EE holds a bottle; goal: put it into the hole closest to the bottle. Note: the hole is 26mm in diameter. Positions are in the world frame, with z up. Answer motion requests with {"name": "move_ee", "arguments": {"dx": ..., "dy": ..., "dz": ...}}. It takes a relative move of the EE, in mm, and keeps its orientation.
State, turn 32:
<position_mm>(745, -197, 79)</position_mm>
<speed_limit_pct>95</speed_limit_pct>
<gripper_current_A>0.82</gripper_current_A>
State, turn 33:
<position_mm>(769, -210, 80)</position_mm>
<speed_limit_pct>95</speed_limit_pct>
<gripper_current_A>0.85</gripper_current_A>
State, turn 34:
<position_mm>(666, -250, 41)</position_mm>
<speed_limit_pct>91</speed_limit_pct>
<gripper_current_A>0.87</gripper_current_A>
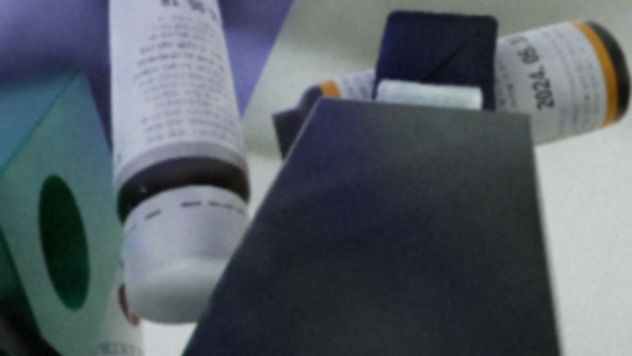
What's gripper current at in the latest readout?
0.87 A

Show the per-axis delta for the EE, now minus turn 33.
(-103, -40, -39)
